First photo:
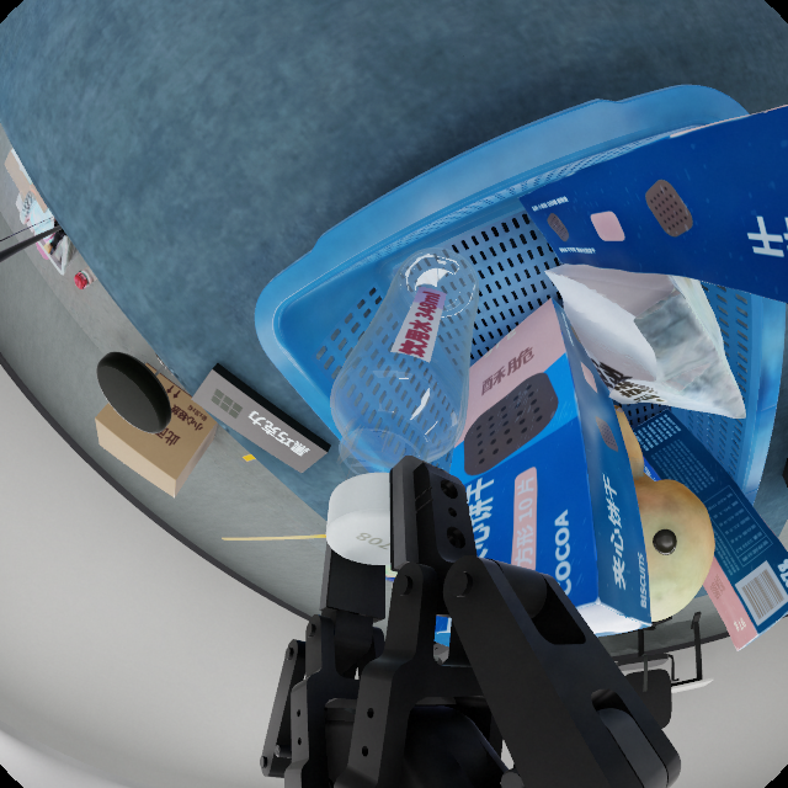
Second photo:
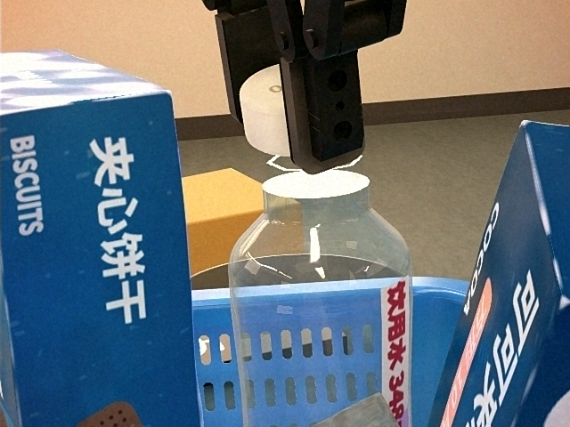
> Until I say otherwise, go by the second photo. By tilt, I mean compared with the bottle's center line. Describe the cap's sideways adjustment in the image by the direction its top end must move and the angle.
Right, 3.9°
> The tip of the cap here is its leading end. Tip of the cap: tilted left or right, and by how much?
Right by 3.9°
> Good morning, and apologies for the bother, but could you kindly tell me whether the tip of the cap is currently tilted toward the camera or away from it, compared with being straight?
Away
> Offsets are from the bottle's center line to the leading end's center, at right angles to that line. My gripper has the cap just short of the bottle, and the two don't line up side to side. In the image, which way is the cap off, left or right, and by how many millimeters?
Left, 3 mm
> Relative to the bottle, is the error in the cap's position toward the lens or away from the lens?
Toward the lens
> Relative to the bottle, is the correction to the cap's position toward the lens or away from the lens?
Away from the lens
